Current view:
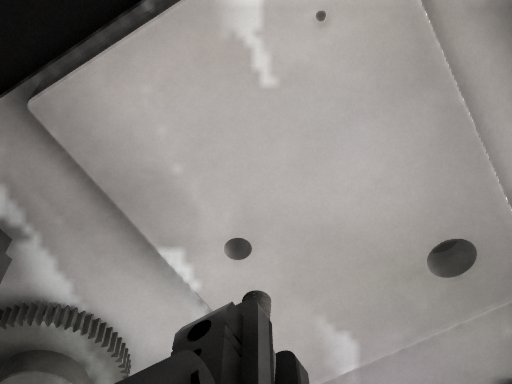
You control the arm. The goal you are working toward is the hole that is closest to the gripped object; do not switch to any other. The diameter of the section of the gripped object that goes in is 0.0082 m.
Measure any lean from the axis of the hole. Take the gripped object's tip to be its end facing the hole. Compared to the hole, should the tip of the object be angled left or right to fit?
Left.
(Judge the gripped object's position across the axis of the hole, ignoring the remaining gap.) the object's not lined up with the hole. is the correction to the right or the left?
to the left
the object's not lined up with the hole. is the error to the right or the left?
to the right
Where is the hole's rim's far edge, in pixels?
(238, 260)
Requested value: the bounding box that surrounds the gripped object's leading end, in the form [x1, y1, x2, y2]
[242, 290, 271, 312]
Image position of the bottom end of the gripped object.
(256, 301)
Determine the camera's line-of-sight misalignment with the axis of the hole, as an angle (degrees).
38°
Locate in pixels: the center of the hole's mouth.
(237, 249)
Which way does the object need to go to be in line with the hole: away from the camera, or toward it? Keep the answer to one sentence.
It needs to go away from the camera.
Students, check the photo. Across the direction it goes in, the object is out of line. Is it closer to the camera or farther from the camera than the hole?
Closer
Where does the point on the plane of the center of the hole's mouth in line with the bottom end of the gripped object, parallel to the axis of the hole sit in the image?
(252, 237)
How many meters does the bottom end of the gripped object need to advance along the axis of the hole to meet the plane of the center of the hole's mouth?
0.030 m
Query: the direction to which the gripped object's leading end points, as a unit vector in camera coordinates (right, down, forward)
[0.08, -0.50, 0.86]
